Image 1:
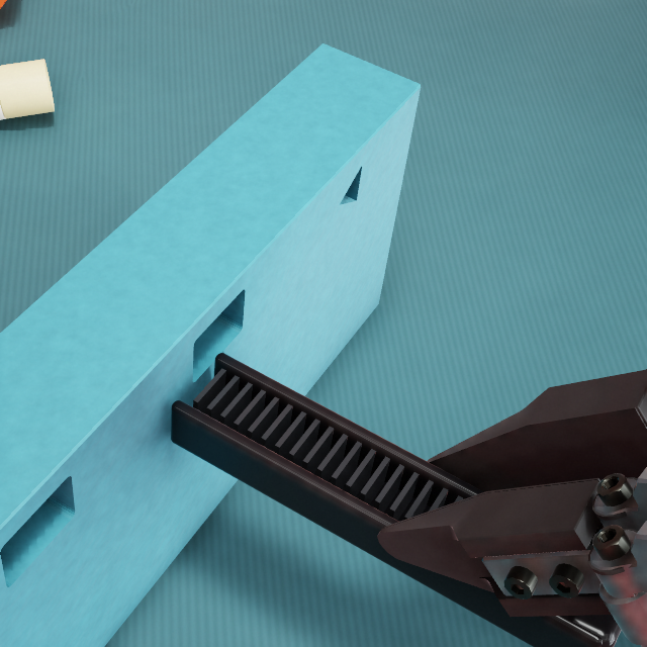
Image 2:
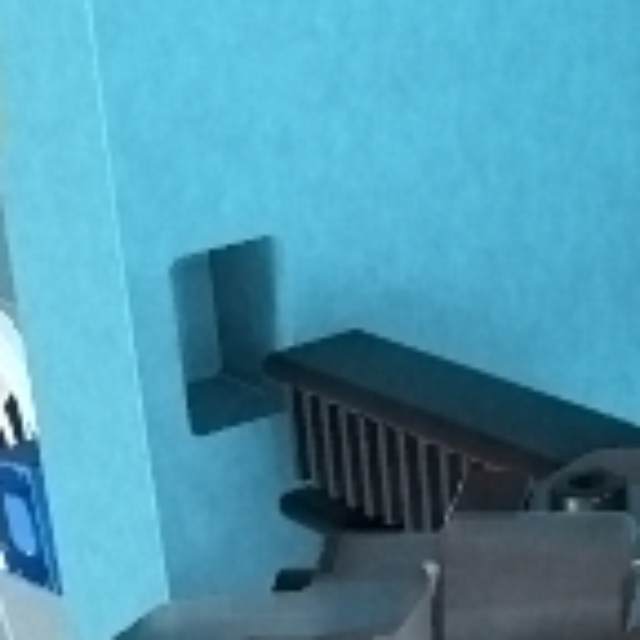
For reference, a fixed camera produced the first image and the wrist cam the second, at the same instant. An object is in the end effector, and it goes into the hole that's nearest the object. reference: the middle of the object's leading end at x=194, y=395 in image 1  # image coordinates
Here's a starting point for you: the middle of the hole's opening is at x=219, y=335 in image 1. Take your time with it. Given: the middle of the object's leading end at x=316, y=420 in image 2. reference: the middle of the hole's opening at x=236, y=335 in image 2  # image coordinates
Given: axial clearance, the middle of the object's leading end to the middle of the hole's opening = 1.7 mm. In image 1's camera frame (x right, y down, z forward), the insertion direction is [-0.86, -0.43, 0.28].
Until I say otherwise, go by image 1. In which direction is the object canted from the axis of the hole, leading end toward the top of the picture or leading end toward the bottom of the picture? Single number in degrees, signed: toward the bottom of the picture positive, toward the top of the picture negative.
-1
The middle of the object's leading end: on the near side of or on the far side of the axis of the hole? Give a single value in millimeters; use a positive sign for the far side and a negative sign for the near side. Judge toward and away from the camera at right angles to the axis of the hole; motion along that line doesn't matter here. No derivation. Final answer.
0
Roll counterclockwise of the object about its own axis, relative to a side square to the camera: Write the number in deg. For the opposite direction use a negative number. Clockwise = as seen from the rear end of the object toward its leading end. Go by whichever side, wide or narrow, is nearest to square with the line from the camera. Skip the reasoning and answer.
-34
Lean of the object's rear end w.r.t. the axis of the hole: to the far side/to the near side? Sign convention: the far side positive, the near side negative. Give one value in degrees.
0
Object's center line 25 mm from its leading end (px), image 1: x=286, y=445
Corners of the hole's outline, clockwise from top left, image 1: x=245, y=287, x=242, y=329, x=192, y=384, x=193, y=342
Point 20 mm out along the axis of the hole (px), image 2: x=332, y=372
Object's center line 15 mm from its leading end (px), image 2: x=391, y=452
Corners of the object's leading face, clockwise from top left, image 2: x=257, y=352, x=358, y=323, x=372, y=485, x=275, y=518
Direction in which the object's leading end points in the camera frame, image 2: [-0.57, -0.26, 0.78]
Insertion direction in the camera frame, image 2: [-0.56, -0.26, 0.79]
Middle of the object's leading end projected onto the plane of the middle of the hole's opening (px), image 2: x=308, y=417
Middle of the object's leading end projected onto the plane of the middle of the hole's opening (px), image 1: x=188, y=392
